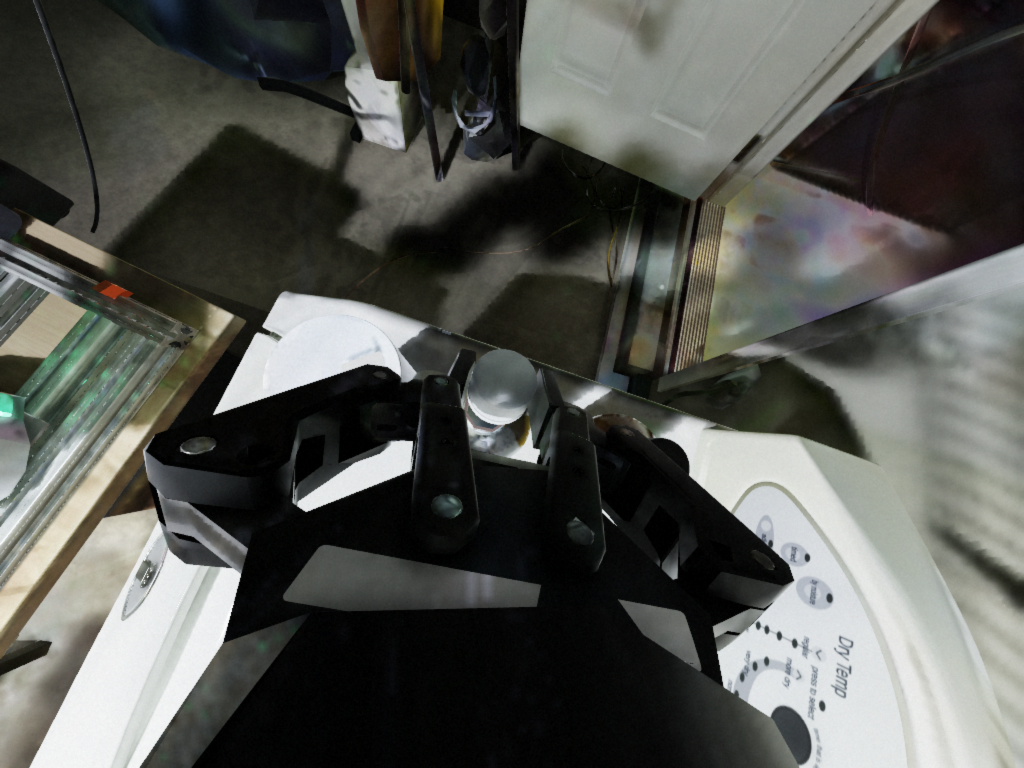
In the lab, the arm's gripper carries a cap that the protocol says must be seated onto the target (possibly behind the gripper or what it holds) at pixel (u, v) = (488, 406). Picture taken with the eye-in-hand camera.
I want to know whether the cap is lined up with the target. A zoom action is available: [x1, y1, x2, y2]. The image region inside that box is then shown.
[440, 330, 550, 440]
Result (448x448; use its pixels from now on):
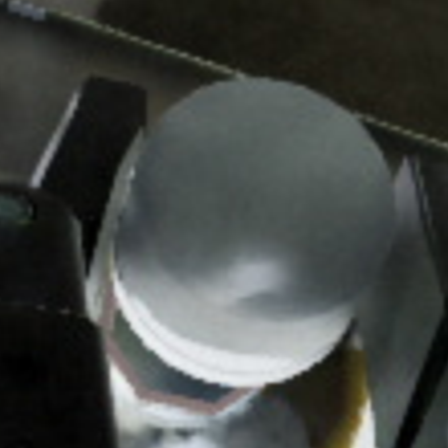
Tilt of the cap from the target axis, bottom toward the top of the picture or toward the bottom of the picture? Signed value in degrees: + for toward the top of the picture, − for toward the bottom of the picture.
-14
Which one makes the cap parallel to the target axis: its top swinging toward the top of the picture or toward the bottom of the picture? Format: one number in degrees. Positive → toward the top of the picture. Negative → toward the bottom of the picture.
-14
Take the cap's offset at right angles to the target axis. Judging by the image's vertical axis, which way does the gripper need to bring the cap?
Down
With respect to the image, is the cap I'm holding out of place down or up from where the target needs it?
up
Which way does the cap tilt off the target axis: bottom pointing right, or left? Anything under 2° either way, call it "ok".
left
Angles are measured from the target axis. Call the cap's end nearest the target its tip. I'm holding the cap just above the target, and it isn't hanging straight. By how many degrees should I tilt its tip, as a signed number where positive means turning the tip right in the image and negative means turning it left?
7°
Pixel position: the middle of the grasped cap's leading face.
(237, 265)
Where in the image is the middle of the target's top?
(197, 313)
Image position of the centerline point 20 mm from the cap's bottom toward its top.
(272, 193)
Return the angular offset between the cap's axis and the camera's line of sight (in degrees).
26°
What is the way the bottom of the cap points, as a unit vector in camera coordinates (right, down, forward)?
[-0.23, 0.42, 0.88]
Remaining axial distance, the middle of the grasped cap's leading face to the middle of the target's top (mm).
Unclear when looking along the axis: roughly 0 to 16 mm. A look from the side would help.
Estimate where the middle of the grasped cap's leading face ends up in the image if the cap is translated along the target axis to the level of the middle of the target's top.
(233, 272)
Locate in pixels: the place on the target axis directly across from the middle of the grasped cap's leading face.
(199, 306)
